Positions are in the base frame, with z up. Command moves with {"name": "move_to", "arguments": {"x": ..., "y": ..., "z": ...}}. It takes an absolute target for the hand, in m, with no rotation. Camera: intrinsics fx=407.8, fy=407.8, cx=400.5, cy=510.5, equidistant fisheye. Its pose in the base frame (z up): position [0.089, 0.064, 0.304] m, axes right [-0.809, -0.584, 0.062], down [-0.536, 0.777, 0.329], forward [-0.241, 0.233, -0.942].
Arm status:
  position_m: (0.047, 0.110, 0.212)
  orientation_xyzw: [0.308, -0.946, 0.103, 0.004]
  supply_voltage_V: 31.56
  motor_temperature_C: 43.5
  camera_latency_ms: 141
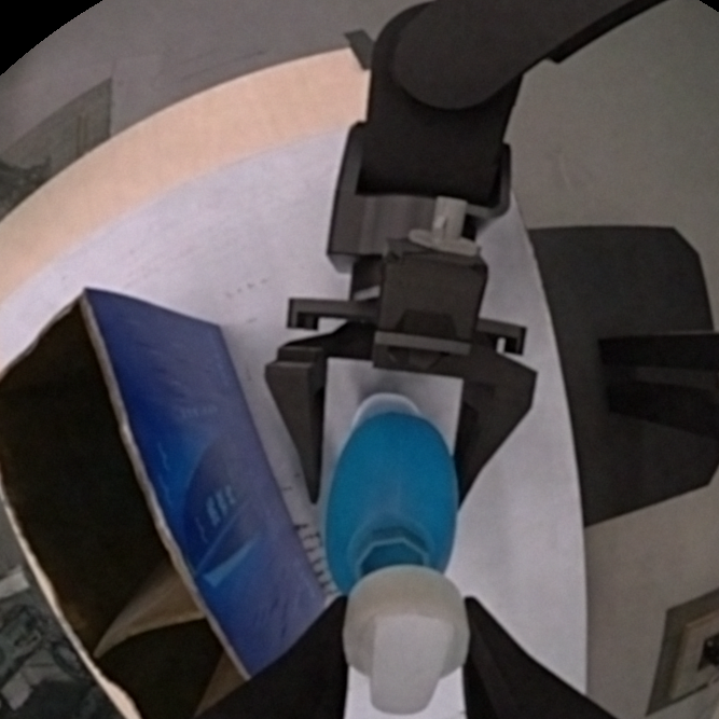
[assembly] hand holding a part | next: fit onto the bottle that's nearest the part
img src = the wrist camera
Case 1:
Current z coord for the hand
0.212 m
